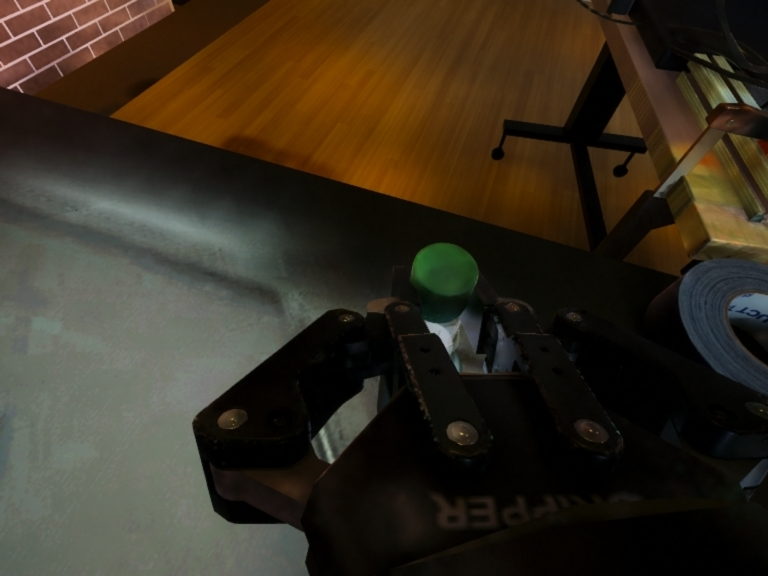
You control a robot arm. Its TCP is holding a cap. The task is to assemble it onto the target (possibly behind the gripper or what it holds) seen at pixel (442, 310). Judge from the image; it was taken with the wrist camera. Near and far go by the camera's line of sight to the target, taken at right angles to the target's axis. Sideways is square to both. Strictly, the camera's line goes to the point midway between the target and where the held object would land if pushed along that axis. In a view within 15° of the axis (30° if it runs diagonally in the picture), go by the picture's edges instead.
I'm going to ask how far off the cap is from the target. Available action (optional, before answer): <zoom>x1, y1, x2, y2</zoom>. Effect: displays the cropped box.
<zoom>370, 240, 470, 340</zoom>
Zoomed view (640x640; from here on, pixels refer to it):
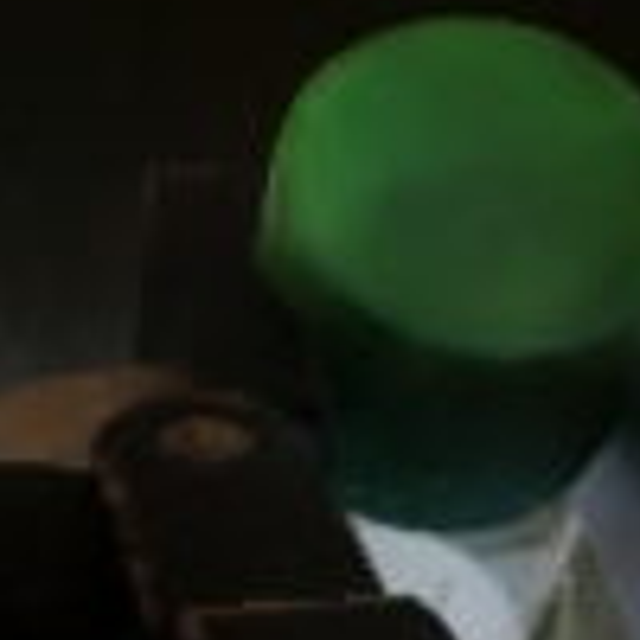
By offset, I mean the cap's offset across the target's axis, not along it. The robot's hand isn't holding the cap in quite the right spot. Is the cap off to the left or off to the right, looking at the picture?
It's off to the left.
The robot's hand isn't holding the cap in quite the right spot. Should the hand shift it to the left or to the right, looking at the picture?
It should shift it to the right.
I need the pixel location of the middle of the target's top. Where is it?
(461, 452)
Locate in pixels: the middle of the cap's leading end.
(426, 370)
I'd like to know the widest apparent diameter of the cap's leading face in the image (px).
375 px
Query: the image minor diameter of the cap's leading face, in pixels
313 px
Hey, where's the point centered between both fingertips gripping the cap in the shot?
(400, 300)
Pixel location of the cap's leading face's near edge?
(371, 525)
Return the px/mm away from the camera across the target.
12.2
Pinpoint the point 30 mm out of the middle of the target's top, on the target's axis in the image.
(553, 200)
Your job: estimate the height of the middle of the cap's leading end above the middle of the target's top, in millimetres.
8.5 mm
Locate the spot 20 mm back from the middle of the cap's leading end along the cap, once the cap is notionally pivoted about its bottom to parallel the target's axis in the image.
(483, 194)
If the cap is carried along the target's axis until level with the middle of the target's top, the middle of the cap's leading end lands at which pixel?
(405, 434)
